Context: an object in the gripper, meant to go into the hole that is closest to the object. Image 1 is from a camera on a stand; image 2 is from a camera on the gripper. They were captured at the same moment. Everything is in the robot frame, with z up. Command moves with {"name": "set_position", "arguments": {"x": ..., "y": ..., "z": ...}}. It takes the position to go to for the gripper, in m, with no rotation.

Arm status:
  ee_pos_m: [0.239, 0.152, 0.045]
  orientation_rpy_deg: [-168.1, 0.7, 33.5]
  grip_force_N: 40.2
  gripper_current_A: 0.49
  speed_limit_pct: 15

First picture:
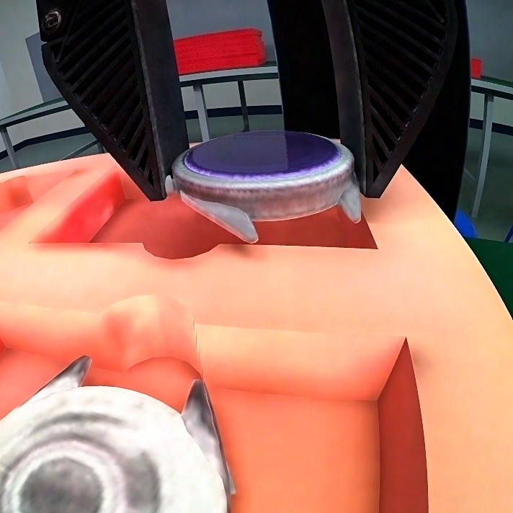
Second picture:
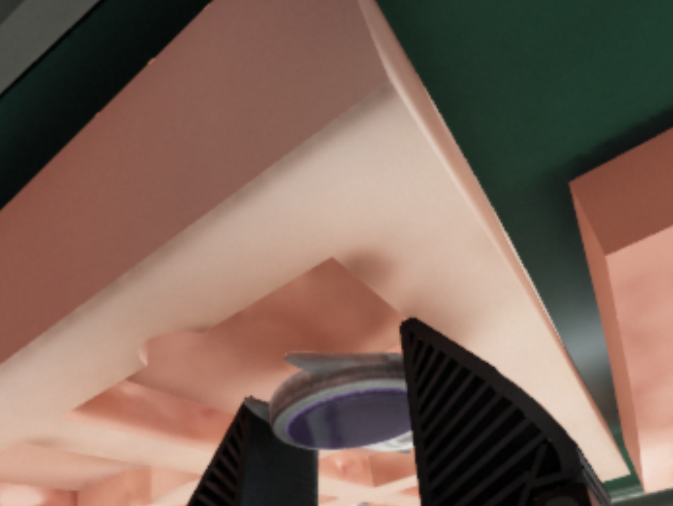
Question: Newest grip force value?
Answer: 40.2 N
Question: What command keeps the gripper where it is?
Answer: {"name": "set_position", "arguments": {"x": 0.239, "y": 0.152, "z": 0.045}}
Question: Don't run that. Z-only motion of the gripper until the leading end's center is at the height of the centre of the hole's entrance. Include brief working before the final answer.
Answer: Now at [0.239, 0.152, 0.045]
Move by [0.000, 0.000, -0.003]
x: 0.239 + 0.000 = 0.239
y: 0.152 + 0.000 = 0.152
z: 0.045 - 0.003 = 0.042
Answer: {"name": "set_position", "arguments": {"x": 0.239, "y": 0.152, "z": 0.042}}
